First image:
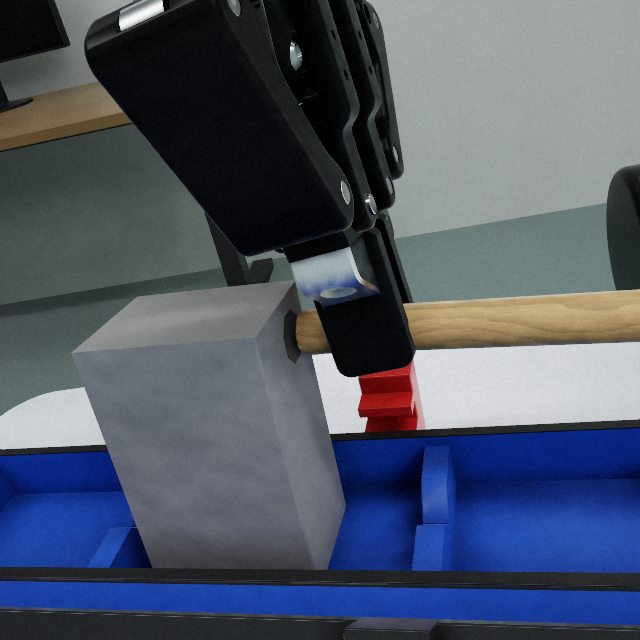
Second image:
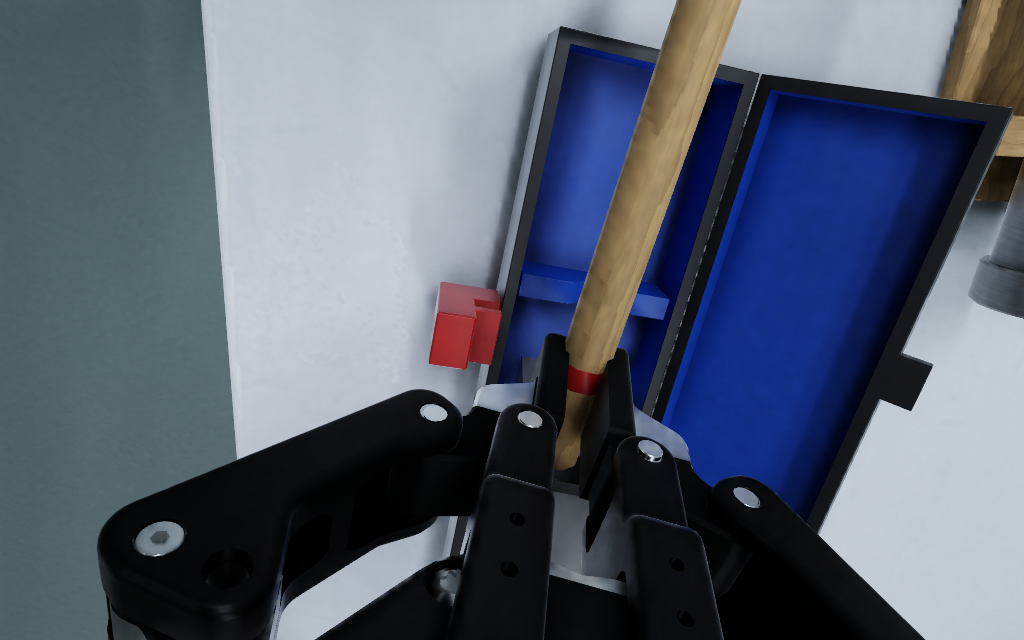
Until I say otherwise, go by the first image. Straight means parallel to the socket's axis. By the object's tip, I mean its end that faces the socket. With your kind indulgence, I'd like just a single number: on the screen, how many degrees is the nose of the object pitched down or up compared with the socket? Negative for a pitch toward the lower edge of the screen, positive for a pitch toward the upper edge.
+2°
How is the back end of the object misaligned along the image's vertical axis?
Tilted down
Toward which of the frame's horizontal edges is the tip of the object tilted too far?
Toward the top edge
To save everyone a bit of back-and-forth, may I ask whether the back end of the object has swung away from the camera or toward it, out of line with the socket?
Toward
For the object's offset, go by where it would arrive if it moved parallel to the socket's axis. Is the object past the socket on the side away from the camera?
Yes
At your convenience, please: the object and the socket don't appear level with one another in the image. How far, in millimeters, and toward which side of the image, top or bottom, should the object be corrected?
Toward the bottom, 1 mm
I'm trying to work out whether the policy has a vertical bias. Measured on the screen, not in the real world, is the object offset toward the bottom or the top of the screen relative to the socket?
Top
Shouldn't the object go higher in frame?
No
